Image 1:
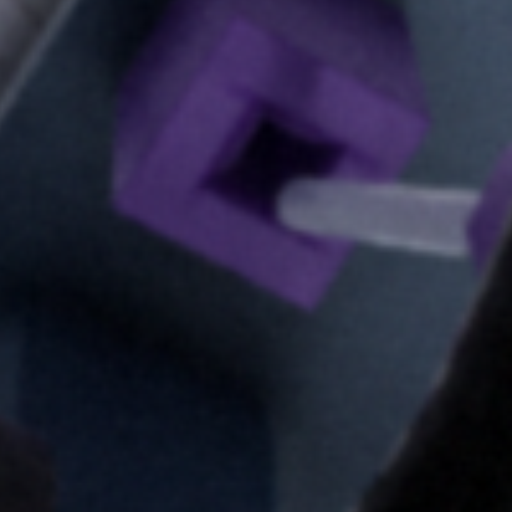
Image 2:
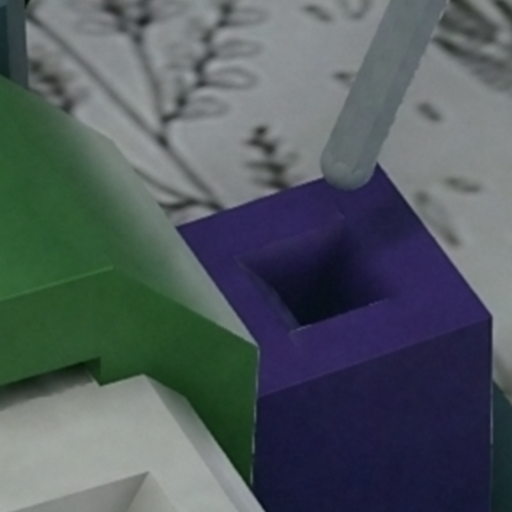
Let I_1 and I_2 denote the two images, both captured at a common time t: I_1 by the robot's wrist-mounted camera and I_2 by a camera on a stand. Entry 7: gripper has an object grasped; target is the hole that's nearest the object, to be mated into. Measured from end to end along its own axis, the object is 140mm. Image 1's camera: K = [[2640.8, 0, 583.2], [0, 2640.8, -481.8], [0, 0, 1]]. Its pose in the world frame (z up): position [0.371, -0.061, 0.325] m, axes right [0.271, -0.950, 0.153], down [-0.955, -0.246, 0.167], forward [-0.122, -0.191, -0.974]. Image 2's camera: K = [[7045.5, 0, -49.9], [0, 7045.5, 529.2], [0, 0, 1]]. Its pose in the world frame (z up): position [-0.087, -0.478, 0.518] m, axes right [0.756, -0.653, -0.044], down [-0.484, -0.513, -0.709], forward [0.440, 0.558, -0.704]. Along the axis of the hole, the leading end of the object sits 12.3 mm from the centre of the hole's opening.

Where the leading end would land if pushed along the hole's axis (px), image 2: [338, 277]

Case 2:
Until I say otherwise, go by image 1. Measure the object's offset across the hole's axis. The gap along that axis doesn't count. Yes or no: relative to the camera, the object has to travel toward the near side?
No
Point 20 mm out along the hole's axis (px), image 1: [280, 243]
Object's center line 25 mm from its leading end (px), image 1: [359, 211]
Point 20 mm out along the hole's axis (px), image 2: [314, 123]
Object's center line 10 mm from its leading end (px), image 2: [374, 100]

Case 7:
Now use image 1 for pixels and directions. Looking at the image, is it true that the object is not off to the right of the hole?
No

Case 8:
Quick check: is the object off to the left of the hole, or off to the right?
It's off to the right.
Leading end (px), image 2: [337, 184]
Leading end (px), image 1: [296, 203]

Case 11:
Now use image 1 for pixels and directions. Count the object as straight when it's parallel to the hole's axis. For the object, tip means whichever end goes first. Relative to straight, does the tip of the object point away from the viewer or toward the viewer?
away

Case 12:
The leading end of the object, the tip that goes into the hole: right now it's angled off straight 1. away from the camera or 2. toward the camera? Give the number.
1
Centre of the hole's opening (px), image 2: [316, 275]
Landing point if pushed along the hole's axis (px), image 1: [291, 156]
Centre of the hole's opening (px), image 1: [273, 164]

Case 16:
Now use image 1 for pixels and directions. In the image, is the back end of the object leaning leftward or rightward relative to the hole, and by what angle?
Rightward, 14°

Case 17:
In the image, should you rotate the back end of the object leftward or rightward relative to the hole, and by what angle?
Leftward, 14°
